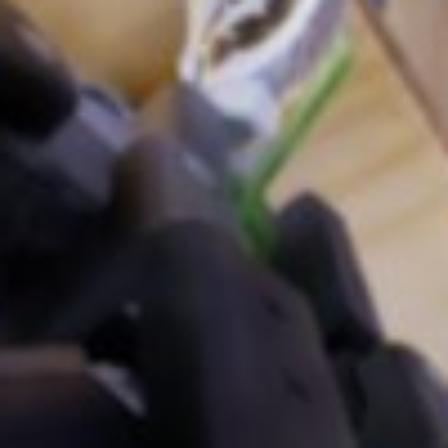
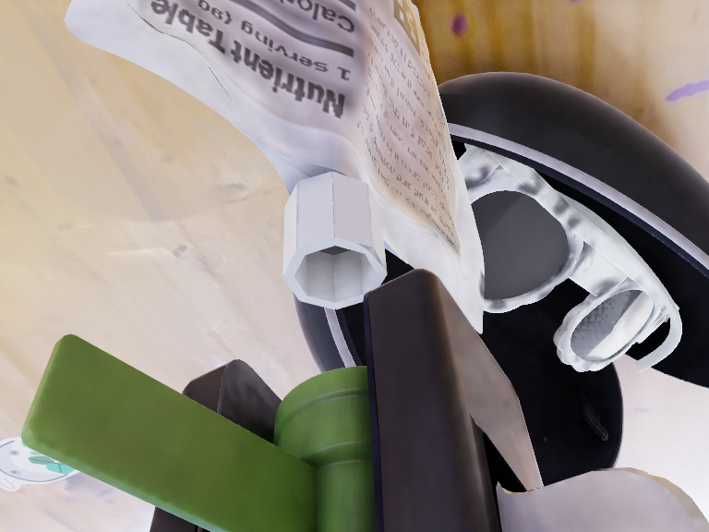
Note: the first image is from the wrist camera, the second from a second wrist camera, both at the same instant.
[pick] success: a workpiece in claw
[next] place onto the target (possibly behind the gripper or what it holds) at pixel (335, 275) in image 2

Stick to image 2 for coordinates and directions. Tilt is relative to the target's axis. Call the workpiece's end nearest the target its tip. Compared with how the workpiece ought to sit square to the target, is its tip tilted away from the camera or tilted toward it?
Away from the camera

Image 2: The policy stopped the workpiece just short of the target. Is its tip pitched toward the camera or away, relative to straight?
Its tip is pitched away from the camera.

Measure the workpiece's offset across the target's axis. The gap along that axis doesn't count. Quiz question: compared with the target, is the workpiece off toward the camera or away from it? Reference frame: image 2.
Away from it

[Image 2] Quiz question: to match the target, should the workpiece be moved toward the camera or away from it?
Toward it

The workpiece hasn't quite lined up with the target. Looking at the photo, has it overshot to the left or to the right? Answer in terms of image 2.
It has overshot to the right.

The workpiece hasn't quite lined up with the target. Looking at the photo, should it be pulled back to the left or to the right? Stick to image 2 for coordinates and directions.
It should be pulled back to the left.

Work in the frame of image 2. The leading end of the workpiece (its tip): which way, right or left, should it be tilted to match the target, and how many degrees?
Left, 3.0°

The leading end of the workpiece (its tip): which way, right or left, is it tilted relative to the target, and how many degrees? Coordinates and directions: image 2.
Right, 3.0°
